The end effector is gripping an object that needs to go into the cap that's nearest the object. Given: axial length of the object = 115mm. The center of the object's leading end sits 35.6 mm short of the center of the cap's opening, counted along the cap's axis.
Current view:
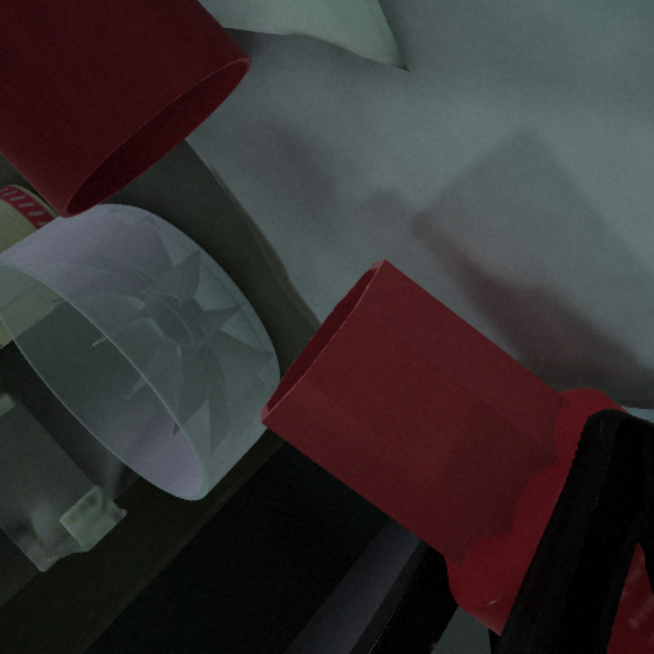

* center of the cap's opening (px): (161, 137)
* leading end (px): (321, 337)
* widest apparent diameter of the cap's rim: 233 px
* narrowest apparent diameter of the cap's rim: 37 px
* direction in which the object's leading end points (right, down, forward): [-0.78, -0.62, -0.12]
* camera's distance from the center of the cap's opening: 13.1 cm
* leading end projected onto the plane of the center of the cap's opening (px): (139, 146)

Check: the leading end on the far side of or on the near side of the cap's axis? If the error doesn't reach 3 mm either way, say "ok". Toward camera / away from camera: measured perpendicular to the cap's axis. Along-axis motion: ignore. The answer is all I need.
near side

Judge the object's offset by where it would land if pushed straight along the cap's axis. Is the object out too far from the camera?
No

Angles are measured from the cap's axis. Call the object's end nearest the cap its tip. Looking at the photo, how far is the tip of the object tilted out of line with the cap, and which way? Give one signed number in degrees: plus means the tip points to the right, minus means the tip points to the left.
-9°
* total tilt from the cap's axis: 9°
